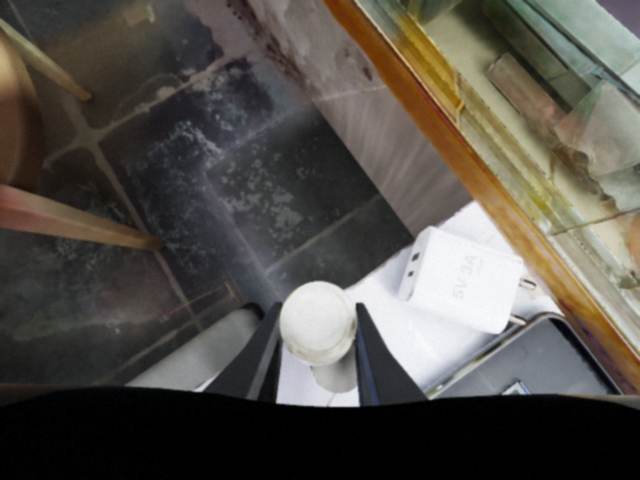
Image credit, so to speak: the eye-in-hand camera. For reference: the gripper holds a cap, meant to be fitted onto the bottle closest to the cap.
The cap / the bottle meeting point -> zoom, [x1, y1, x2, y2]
[190, 220, 430, 460]
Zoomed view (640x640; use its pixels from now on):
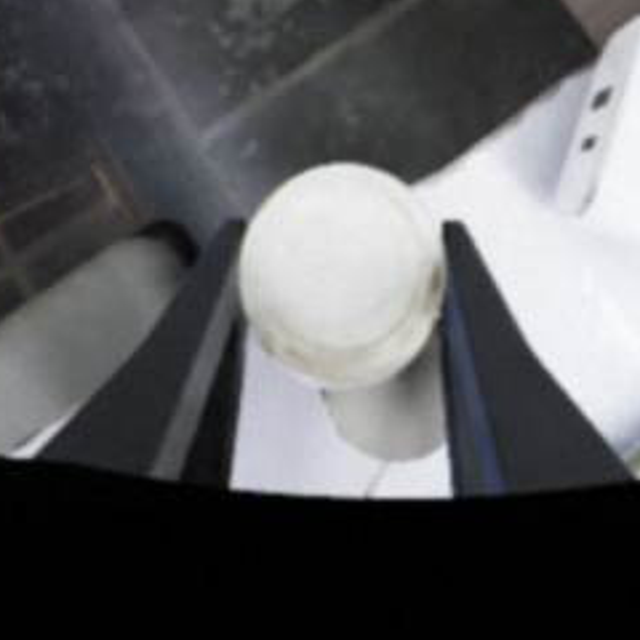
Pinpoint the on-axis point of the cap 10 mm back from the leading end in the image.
(341, 270)
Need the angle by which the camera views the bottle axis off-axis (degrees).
11°
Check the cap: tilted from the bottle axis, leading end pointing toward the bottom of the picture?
Yes
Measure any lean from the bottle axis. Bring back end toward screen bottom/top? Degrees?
Toward screen bottom, 15°
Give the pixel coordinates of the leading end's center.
(343, 283)
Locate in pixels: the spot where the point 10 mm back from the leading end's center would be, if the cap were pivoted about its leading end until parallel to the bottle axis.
(342, 288)
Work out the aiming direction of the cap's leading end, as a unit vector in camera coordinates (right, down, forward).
[0.03, 0.43, 0.90]
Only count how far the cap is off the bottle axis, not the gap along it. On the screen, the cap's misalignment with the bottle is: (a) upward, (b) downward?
(a) upward
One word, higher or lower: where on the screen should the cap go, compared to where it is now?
lower
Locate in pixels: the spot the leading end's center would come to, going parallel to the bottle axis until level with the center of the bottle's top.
(344, 280)
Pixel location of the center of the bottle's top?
(398, 382)
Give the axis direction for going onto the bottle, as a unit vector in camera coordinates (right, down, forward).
[0.02, 0.18, 0.98]
